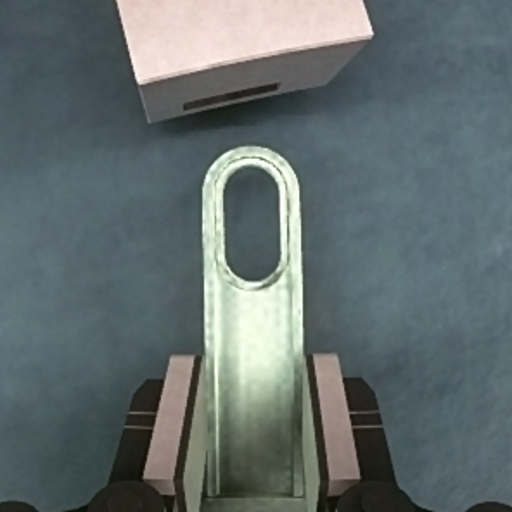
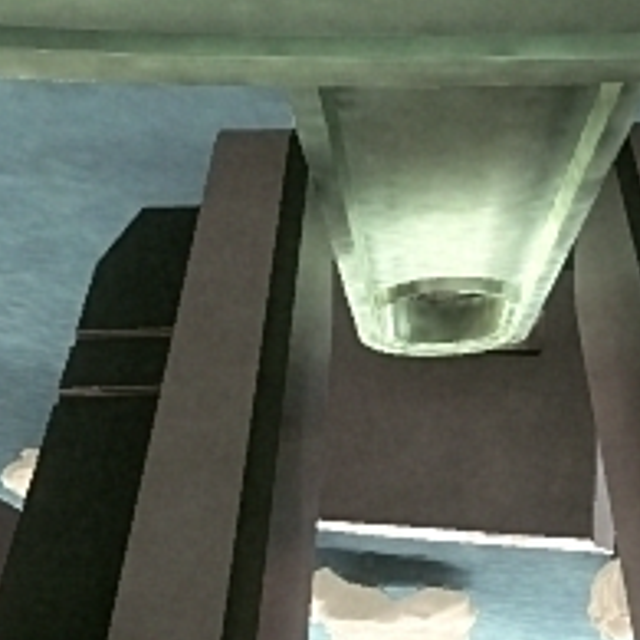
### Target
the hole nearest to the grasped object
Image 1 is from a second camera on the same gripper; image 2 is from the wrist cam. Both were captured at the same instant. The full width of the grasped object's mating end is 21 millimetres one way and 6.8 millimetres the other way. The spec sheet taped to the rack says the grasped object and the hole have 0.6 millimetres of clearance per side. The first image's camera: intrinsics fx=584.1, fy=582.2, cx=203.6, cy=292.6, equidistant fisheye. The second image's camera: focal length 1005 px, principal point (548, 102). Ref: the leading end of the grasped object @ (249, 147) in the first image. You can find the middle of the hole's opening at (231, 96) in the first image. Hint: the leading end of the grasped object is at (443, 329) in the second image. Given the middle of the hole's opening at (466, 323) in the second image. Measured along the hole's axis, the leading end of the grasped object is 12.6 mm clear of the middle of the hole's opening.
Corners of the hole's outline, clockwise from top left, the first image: (182, 103), (282, 81), (276, 90), (182, 111)
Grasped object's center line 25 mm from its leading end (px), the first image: (252, 263)
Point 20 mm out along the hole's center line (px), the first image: (254, 182)
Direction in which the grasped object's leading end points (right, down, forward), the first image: [-0.03, -0.99, -0.12]
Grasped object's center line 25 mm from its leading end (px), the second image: (448, 276)
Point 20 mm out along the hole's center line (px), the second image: (437, 287)
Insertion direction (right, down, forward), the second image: [0.10, 0.42, 0.90]
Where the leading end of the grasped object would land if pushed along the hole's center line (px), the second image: (461, 348)
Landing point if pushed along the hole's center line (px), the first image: (234, 92)
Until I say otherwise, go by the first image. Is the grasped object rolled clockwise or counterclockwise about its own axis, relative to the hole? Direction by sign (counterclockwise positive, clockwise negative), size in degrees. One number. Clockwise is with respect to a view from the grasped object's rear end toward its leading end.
8
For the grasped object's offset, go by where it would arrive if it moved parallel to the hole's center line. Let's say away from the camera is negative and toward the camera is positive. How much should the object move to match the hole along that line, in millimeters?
-3 mm
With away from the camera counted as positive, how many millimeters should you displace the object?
3 mm
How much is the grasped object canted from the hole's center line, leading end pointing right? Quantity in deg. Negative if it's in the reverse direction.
13
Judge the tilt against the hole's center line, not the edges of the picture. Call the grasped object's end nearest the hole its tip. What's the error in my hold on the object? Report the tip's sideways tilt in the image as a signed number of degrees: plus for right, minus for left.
13°
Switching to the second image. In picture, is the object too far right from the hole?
No
